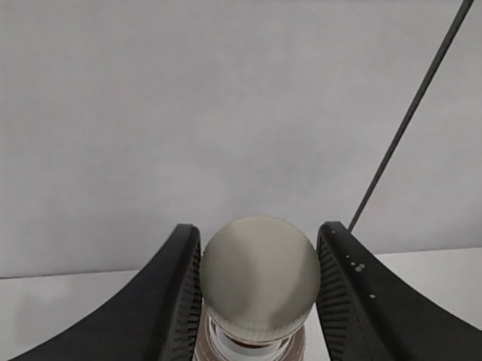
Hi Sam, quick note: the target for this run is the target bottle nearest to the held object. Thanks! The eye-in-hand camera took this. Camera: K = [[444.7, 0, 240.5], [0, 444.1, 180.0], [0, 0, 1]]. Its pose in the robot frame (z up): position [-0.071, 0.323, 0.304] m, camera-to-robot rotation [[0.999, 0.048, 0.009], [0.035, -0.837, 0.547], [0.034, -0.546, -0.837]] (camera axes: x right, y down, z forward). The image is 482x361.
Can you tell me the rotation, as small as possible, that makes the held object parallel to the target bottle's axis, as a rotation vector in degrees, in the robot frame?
[-2, 2, 0]
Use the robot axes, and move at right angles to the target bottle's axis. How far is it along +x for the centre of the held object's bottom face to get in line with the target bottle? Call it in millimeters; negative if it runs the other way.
-1.1
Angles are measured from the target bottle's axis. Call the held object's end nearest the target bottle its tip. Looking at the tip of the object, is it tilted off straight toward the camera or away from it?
Away
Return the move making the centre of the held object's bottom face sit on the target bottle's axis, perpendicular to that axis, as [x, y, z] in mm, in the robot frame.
[-1.1, -5.6, 0.0]
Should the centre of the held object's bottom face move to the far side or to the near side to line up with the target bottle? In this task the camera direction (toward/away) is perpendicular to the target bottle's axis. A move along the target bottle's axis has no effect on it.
near side
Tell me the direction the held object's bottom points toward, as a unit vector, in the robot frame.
[0.04, 0.04, -1.00]
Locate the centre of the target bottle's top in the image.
x=253, y=309
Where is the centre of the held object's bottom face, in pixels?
x=258, y=286
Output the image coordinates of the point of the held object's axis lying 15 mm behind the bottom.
x=260, y=268
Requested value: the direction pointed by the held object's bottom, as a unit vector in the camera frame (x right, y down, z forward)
[0.00, 0.52, 0.86]
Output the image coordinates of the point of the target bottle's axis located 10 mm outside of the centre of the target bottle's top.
x=255, y=298
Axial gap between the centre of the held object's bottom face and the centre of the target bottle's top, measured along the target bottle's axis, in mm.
3.3 mm
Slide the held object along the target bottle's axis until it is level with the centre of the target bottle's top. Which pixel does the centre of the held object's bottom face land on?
x=257, y=290
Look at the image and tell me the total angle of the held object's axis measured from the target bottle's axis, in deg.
3°
